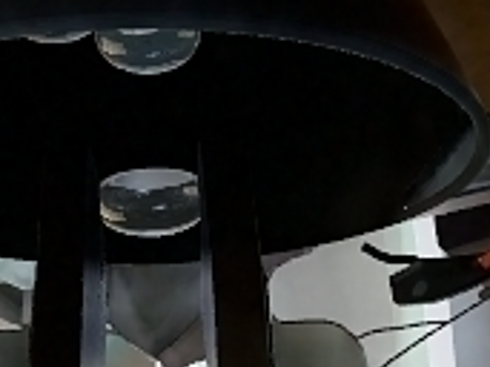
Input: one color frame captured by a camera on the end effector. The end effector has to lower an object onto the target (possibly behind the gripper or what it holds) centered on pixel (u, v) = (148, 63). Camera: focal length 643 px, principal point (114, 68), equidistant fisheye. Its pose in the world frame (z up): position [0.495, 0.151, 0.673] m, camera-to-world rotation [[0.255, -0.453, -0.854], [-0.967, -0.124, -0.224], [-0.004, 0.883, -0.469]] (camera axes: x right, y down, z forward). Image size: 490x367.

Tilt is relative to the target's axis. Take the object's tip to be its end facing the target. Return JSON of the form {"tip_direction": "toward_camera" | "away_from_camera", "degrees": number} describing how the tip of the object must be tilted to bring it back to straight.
{"tip_direction": "away_from_camera", "degrees": 4}
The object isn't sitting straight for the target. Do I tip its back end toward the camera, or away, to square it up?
Toward
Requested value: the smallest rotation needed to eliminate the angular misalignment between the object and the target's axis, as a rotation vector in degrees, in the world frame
[-2, 3, 0]
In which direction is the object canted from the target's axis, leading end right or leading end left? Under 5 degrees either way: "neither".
neither
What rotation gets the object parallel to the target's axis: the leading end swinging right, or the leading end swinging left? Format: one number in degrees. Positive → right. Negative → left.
+1
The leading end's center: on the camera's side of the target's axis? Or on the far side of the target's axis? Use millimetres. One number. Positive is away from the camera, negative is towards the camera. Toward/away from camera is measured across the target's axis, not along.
-0.2
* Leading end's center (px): (150, 179)
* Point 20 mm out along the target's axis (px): (150, 170)
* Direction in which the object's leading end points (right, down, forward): [-0.02, -0.91, 0.42]
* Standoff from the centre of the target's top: 21.7 mm
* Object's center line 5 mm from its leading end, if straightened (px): (151, 209)
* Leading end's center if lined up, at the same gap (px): (150, 180)
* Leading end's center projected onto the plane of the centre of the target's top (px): (148, 62)
